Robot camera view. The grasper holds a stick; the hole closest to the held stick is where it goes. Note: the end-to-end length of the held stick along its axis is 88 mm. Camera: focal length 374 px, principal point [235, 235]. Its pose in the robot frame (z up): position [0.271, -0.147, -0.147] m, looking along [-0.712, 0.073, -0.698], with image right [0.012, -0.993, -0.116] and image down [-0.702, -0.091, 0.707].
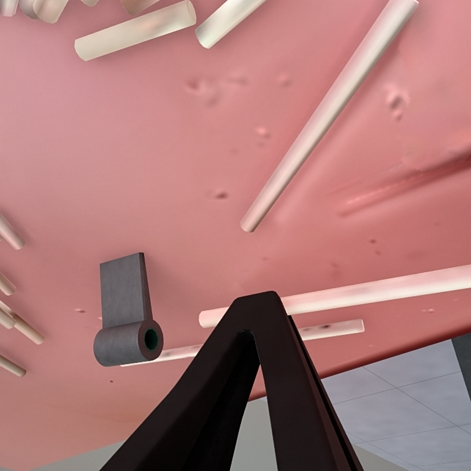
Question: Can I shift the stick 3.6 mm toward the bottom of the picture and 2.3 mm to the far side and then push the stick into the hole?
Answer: Yes. It's already straight, so go ahead.

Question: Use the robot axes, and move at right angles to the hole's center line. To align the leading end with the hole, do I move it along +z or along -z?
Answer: +z

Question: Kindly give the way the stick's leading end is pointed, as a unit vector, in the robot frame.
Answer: [-0.48, 0.88, -0.03]

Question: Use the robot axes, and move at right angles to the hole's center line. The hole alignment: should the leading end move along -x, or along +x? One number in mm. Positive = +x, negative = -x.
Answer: -3.5

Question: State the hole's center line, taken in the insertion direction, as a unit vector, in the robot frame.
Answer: [-0.46, 0.89, 0.00]

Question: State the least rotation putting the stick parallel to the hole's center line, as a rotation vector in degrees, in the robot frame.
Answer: [2, 1, -1]

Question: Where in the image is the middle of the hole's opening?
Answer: [151, 339]

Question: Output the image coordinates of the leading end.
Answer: [202, 319]

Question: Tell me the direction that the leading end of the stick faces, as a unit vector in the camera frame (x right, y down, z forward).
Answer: [-0.87, 0.23, 0.43]

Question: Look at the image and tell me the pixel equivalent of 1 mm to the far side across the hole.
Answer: 1.8

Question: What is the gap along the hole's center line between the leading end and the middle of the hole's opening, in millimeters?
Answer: 24.3

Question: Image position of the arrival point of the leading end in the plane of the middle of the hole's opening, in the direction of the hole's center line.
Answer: [146, 330]
